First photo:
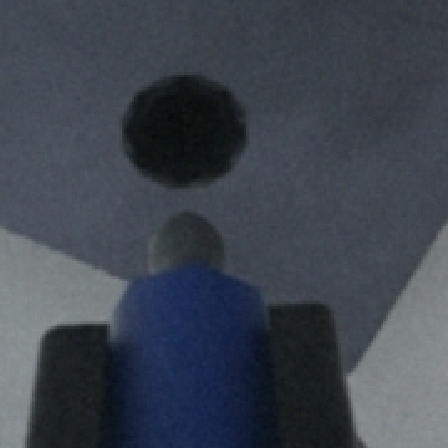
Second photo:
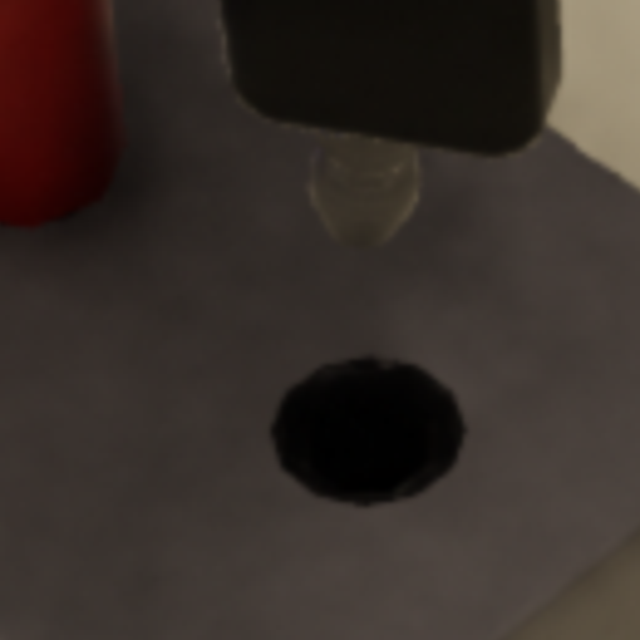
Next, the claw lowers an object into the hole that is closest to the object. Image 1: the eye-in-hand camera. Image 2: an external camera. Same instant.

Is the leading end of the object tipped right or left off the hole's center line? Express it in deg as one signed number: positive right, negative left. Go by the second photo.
-5.1

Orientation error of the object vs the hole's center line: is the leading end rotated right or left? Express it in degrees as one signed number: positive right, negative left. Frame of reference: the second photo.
-5.1
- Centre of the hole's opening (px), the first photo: (184, 132)
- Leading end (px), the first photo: (187, 229)
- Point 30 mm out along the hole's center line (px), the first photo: (188, 257)
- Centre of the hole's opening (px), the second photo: (368, 430)
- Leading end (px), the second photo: (360, 225)
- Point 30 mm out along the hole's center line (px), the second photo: (356, 165)
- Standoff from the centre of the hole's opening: 23.7 mm
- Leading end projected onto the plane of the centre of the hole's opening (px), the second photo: (369, 430)
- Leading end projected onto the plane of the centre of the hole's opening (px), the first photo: (184, 133)

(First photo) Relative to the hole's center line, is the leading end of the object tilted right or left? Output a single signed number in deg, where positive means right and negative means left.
0.1
